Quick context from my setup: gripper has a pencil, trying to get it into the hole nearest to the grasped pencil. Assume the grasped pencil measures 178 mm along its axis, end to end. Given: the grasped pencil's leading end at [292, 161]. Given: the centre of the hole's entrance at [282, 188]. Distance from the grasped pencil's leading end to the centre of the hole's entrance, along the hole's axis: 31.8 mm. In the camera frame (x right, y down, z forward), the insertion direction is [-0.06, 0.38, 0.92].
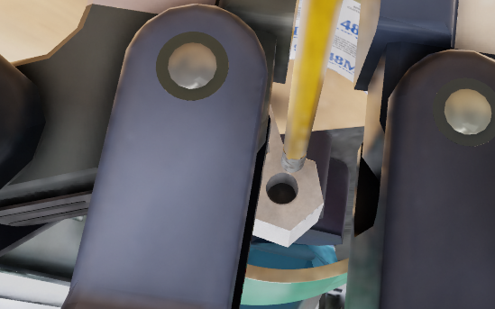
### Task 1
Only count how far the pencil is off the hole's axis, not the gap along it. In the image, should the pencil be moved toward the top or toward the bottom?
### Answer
Bottom
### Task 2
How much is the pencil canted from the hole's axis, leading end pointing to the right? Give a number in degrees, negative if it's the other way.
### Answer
-1
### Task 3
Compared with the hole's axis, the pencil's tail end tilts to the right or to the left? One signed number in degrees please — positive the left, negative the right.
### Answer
-1
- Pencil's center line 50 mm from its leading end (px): [302, 107]
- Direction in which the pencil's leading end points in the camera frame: [-0.07, 0.38, 0.92]
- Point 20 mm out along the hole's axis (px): [283, 174]
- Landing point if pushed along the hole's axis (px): [289, 185]
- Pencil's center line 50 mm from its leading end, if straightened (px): [299, 107]
